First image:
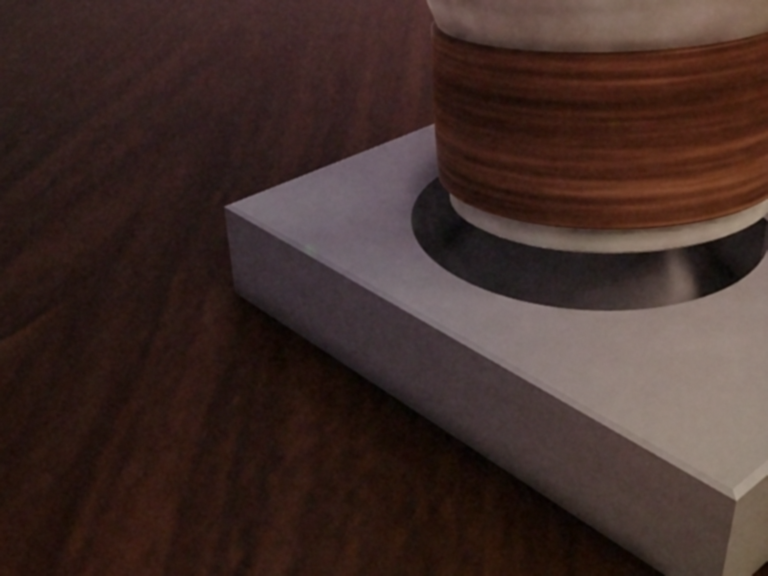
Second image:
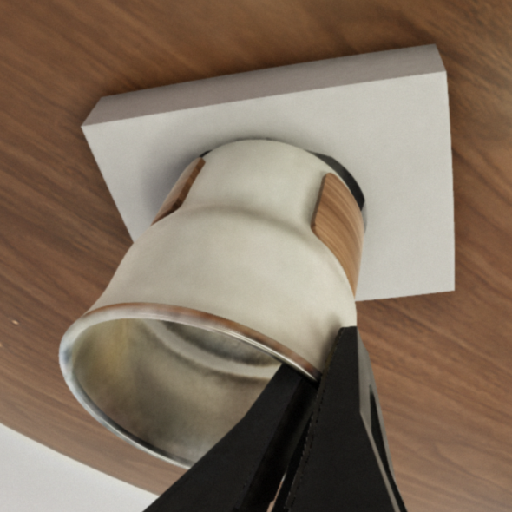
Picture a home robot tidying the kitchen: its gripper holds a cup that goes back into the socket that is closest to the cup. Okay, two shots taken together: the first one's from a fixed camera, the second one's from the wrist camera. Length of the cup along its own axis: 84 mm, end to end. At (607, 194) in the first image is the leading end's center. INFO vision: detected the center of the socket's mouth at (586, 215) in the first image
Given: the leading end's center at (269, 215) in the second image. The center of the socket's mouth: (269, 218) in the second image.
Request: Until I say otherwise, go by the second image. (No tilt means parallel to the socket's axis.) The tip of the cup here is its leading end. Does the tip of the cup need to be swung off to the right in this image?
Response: No.
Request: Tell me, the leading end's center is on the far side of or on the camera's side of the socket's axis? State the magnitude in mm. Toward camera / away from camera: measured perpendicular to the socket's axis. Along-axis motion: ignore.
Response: camera's side, 4.8 mm
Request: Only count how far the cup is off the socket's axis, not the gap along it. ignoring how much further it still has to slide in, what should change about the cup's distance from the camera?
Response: make it farther
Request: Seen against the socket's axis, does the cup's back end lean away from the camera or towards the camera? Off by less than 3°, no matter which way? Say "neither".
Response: neither
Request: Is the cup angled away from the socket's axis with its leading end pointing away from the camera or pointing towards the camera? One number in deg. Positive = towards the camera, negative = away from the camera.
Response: -1
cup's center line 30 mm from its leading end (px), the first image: (610, 47)
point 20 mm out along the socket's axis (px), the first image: (592, 125)
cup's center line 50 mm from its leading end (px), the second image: (231, 319)
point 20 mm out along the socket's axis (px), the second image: (263, 256)
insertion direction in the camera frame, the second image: [0.13, -0.55, 0.82]
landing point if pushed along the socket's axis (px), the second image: (270, 208)
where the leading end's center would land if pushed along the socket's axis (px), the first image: (605, 210)
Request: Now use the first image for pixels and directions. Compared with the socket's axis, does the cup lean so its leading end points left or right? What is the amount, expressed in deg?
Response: right, 3°
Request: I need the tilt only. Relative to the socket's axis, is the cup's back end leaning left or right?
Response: left
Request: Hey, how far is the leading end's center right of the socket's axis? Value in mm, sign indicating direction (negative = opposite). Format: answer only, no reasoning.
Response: +3.9
